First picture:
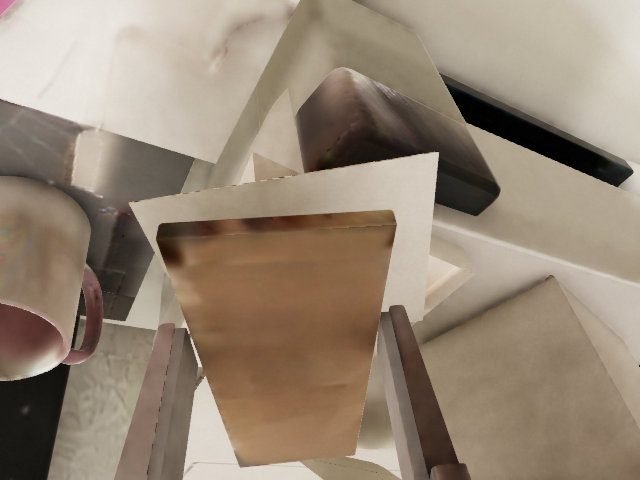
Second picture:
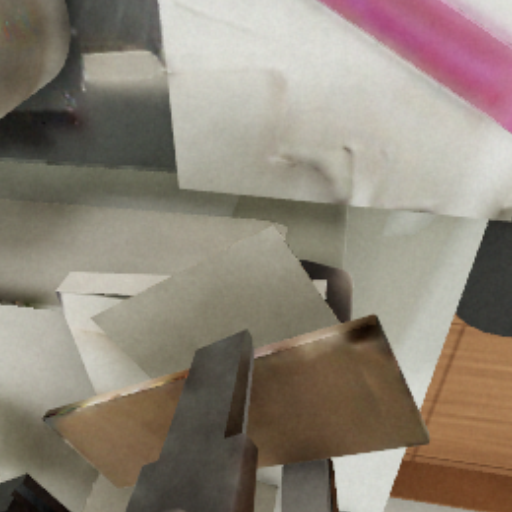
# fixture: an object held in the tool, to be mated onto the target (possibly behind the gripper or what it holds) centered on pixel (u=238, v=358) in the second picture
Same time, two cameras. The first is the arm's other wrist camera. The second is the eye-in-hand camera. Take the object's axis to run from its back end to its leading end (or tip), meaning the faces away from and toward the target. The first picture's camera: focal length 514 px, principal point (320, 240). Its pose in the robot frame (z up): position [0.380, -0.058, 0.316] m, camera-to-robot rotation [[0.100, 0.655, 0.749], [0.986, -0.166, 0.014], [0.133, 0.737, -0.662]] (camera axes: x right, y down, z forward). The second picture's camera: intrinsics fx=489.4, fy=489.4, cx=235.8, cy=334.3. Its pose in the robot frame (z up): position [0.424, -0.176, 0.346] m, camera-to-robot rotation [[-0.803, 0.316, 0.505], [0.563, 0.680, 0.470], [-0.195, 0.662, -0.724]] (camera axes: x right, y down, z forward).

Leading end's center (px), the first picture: (292, 368)
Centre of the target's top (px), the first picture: (303, 273)
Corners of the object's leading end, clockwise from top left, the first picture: (157, 221), (392, 207), (362, 445), (237, 455)
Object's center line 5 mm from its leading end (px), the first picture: (292, 382)
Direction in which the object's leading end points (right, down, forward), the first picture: [-0.07, -0.73, 0.68]
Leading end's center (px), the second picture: (218, 418)
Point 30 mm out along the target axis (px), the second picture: (224, 409)
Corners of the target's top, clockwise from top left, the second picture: (89, 318), (273, 223), (391, 398), (216, 444)
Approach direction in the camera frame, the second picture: [0.19, -0.66, 0.72]
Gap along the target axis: 42.9 mm
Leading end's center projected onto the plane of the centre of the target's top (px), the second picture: (240, 342)
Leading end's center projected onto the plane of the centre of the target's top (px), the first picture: (281, 266)
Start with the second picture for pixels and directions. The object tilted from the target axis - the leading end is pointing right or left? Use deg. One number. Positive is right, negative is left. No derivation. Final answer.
1
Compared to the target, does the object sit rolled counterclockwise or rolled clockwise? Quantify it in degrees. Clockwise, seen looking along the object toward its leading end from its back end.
Clockwise, 5 deg
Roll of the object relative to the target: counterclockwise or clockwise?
Clockwise
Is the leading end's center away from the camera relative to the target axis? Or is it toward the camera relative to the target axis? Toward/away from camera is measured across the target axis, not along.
Toward
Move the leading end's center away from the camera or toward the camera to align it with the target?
Away
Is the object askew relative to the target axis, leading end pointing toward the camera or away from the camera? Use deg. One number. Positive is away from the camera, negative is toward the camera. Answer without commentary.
3
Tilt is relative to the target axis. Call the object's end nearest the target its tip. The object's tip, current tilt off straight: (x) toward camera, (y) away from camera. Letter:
y
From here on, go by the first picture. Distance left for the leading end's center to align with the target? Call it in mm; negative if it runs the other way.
-8.3
